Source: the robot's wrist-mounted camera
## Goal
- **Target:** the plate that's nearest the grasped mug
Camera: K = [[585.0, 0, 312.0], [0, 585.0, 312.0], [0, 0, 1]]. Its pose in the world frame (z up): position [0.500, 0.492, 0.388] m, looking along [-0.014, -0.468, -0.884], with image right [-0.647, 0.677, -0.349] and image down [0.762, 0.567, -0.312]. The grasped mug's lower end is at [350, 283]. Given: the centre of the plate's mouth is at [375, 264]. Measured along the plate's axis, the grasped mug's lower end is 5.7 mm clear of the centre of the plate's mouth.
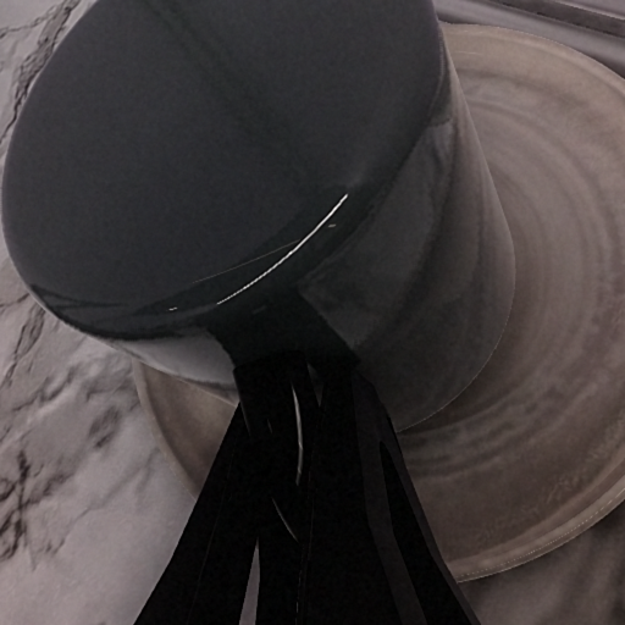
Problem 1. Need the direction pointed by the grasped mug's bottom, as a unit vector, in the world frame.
[-0.01, 0.07, -1.00]

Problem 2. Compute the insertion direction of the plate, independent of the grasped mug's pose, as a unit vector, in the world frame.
[0.00, 0.00, -1.00]

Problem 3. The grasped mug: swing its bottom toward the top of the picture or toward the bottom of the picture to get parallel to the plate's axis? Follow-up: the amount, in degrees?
2 deg up

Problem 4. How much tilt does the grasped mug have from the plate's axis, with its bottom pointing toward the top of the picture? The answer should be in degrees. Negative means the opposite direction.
-2

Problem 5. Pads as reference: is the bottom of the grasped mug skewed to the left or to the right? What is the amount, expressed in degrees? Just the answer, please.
1 deg left

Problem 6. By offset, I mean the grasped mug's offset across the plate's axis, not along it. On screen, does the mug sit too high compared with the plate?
No

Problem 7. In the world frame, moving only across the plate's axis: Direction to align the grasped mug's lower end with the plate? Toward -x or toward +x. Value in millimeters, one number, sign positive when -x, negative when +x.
10.2

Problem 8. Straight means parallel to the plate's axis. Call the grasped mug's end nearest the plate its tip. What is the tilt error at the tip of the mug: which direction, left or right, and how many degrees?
Right, 3°

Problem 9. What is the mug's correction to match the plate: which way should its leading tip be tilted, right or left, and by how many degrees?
Left, 3 degrees
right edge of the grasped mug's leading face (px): [514, 256]
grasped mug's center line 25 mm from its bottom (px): [318, 248]
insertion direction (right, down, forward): [0.35, 0.31, 0.88]
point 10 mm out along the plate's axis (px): [366, 251]
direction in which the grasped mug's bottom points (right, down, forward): [0.40, 0.34, 0.85]
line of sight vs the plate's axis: 27 deg
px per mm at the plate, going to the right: 3.1
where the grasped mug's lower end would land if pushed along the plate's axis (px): [356, 290]
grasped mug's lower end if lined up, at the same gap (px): [370, 257]
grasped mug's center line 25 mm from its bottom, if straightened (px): [323, 250]
